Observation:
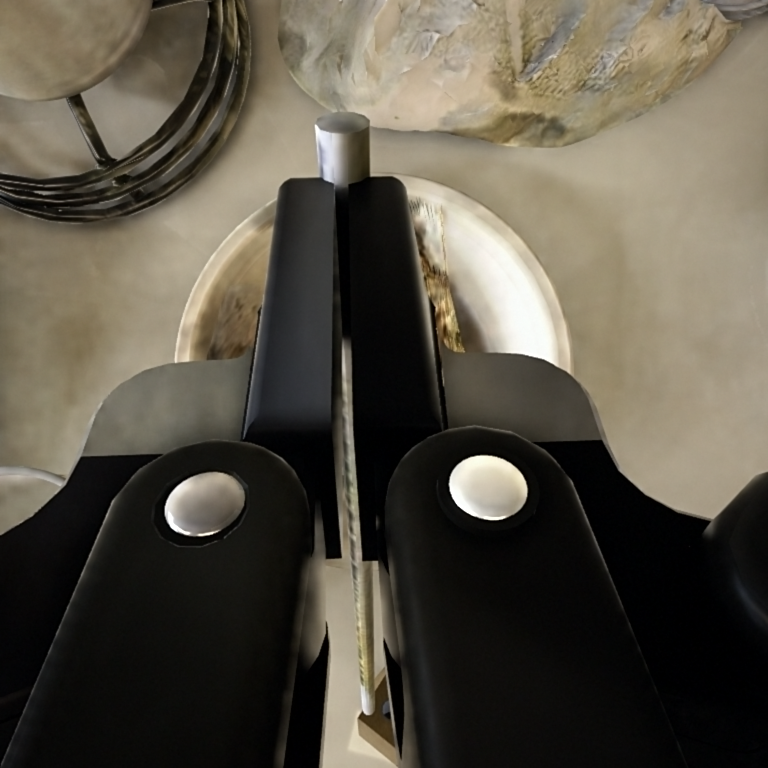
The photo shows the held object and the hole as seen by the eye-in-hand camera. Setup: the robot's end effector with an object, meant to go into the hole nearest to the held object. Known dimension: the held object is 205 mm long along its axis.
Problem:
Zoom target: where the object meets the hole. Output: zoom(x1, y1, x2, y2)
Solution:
zoom(310, 650, 410, 750)
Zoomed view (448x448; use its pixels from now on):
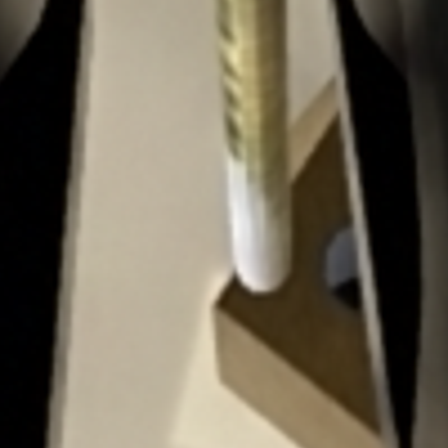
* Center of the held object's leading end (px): (263, 261)
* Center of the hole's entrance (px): (364, 267)
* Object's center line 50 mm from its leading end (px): (253, 32)
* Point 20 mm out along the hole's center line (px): (371, 214)
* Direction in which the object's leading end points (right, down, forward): [-0.01, 0.70, 0.72]
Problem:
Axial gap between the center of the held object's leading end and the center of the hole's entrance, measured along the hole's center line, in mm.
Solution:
Can't tell exactly from nearly end-on: roughly 0 to 11 mm. A look from the side would settle it.
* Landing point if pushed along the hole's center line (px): (263, 273)
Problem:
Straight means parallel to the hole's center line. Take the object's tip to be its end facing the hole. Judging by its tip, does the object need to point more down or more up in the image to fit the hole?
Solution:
up
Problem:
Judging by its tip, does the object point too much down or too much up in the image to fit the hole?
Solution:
down
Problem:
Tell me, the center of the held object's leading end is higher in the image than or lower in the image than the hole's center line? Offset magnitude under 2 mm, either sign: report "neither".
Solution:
neither
